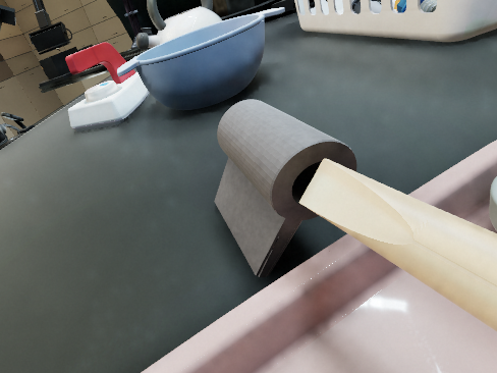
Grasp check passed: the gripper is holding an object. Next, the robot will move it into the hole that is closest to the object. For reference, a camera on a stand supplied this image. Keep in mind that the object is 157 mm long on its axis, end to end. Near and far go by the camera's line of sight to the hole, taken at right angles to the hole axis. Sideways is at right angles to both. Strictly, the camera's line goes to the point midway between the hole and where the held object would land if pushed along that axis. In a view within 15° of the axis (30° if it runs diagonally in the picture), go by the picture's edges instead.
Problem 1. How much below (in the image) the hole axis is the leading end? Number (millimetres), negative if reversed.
-0.4
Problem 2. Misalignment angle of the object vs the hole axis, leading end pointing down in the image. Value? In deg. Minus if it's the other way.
8
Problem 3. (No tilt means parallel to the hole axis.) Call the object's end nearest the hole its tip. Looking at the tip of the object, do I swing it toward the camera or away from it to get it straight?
Away
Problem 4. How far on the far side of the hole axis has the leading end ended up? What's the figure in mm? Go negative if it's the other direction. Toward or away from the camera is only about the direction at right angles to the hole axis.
-4.3
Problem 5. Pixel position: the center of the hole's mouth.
(314, 184)
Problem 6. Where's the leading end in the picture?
(314, 181)
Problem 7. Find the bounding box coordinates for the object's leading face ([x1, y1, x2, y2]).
[296, 157, 331, 204]
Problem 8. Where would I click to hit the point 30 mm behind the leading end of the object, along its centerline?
(454, 258)
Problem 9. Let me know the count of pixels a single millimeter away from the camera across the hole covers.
2.6
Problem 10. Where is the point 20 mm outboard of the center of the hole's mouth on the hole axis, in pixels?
(373, 230)
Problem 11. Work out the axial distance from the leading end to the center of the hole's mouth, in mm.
3.3 mm
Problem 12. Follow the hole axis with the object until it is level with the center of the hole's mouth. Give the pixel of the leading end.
(306, 175)
